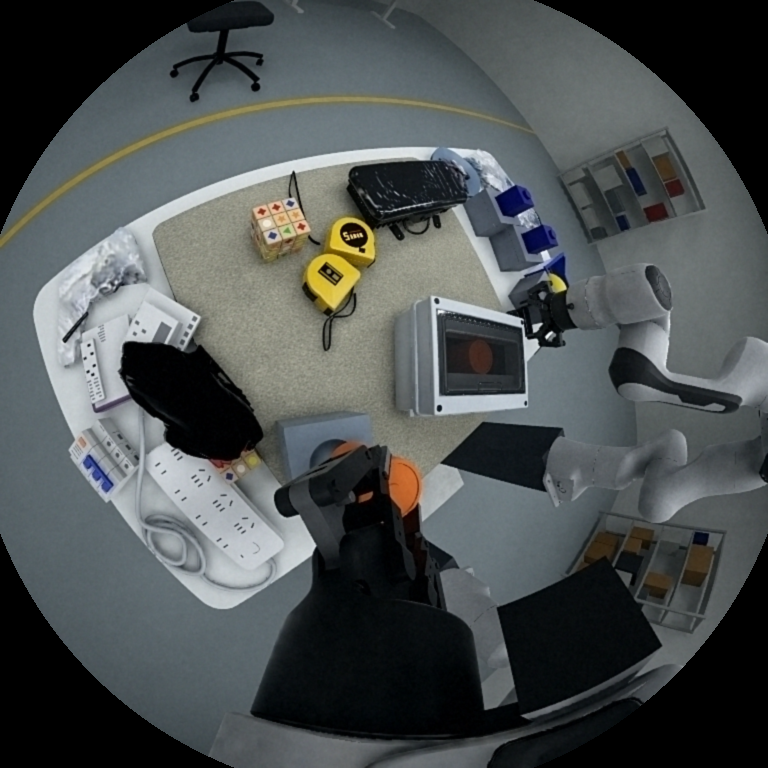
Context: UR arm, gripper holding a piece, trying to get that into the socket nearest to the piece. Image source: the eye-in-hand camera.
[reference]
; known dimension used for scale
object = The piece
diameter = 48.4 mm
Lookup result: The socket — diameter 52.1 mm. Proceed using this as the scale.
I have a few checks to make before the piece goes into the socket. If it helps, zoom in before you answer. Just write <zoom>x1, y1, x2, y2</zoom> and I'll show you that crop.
<zoom>270, 350, 420, 500</zoom>
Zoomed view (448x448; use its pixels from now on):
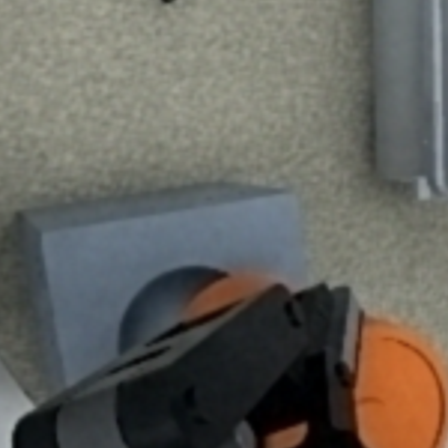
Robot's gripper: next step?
Shift the piece 9.3 mm left and 3.4 mm toward the bottom of the picture. Then slide it straight in.
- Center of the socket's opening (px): (193, 342)
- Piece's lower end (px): (246, 347)
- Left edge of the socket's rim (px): (117, 347)
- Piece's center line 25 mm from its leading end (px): (276, 367)
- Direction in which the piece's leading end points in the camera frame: [-0.44, 0.04, 0.90]
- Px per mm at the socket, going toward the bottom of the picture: 2.8
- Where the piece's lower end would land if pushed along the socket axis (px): (218, 330)
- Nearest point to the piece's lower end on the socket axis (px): (219, 360)
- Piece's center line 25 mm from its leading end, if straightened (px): (278, 367)
